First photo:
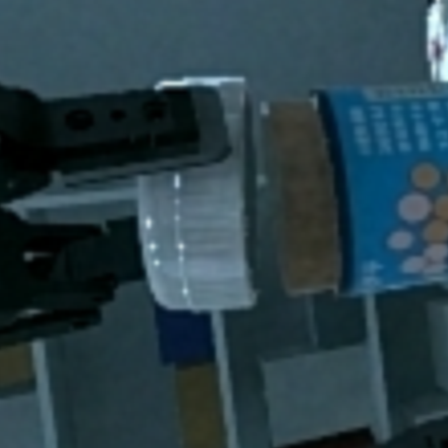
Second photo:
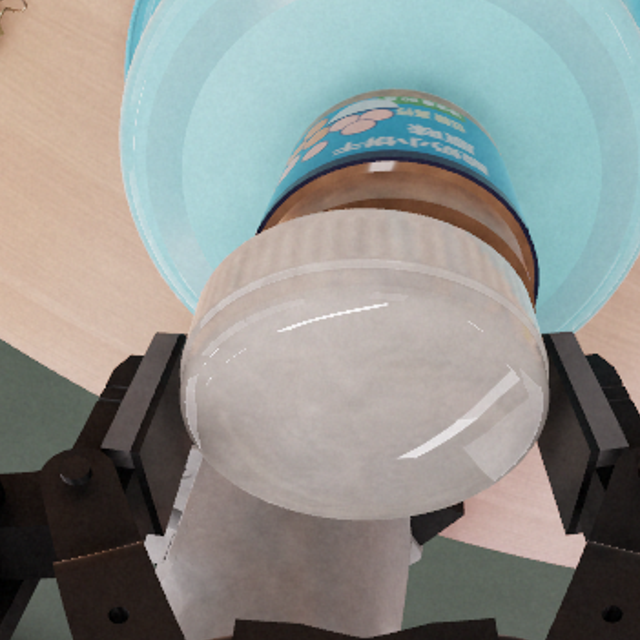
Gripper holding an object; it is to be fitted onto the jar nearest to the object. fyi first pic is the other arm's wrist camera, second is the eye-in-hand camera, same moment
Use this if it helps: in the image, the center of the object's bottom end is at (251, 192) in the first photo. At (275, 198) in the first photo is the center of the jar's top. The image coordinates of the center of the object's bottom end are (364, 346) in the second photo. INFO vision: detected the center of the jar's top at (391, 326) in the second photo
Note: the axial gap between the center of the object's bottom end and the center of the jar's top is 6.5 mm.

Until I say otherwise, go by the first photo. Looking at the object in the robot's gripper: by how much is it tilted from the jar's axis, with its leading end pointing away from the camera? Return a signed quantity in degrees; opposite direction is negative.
-6

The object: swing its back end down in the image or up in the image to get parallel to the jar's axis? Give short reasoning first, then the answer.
Leading end at (251, 192)
20 mm back along its center line: (173, 195)
If it were straight, that would be at (173, 200)
The difference has a component of 5.0 px up in the image
At about 3.35 px/mm, that's 5.0 / 3.35 = 1.5 mm
Its back end leans asin(1.5 / 20) = 4° that way, so its leading end points down in the image
Answer: Down

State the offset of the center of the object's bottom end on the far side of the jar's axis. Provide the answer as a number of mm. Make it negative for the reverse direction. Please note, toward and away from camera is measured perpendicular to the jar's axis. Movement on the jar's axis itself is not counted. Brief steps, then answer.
The first photo: leading end at (251, 192), jar at (275, 198)
The second photo: leading end at (364, 346), jar at (391, 326)
Let g be the gap along the axis, d the offset away from the first photo's camera, and s the offset downward in the first photo
s ≈ -2.8 mm
In the first photo it looks 6.1 mm out along the axis: 1.0 g + 0.06 d = 6.1
In the second photo it looks -5.3 mm across the axis (right is positive): 0.91 d + 0.42 s = -5.3
Solving: g = 6.4 mm, d = -4.5 mm
Answer: -4.5
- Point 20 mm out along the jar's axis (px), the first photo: (200, 207)
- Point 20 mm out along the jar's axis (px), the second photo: (388, 389)
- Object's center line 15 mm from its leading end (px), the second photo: (364, 402)
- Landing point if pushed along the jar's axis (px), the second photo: (366, 328)
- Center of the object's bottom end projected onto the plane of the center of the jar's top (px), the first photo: (274, 189)
